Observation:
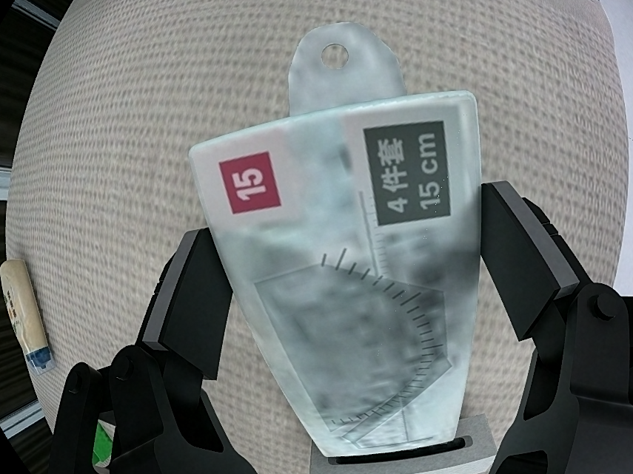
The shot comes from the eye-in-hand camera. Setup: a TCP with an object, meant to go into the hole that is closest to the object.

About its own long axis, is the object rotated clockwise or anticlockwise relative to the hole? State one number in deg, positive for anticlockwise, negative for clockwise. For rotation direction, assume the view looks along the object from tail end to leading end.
1

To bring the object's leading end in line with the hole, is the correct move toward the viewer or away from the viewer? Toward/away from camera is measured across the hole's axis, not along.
toward

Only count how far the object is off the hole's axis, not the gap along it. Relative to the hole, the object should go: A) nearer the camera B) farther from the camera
A

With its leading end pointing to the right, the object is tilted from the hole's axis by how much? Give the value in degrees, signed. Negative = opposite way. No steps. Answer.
0

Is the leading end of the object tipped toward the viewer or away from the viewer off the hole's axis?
toward

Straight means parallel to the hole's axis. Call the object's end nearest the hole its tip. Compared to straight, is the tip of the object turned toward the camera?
Yes

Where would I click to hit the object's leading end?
[388, 448]

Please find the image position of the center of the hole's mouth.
[400, 453]

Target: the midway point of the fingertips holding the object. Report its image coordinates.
[345, 224]

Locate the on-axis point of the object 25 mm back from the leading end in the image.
[386, 432]

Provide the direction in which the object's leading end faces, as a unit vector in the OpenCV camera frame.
[0.14, 0.91, 0.38]

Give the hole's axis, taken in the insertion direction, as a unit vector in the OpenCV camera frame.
[0.14, 0.90, 0.41]

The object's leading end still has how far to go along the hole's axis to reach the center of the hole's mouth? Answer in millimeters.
5.4 mm

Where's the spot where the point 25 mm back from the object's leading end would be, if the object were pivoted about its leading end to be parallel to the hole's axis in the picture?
[385, 433]

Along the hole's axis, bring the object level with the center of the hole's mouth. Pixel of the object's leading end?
[389, 451]
